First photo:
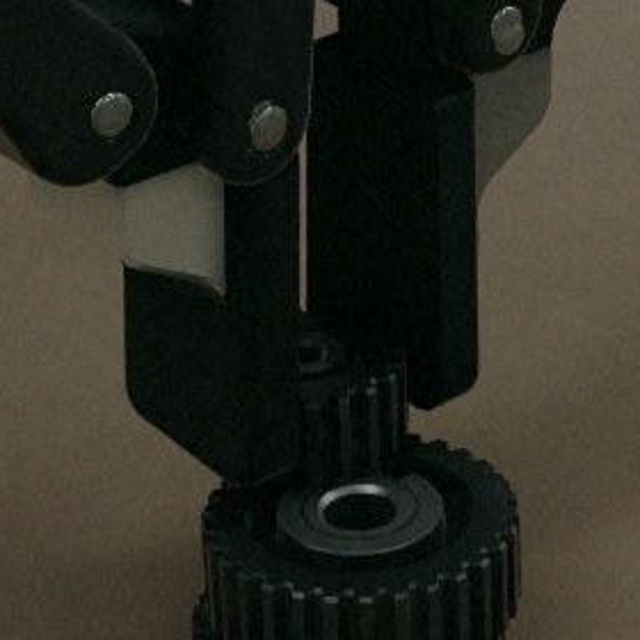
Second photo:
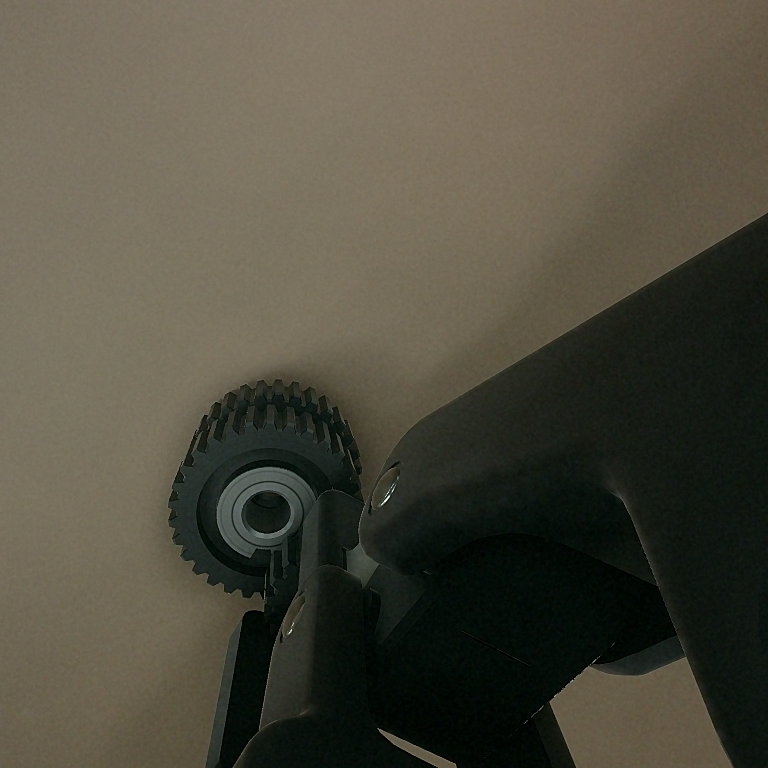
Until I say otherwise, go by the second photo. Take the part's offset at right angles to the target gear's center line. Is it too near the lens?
No
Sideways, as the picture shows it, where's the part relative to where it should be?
Too far right
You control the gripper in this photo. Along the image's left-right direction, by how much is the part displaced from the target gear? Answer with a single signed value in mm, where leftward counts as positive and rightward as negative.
-10 mm
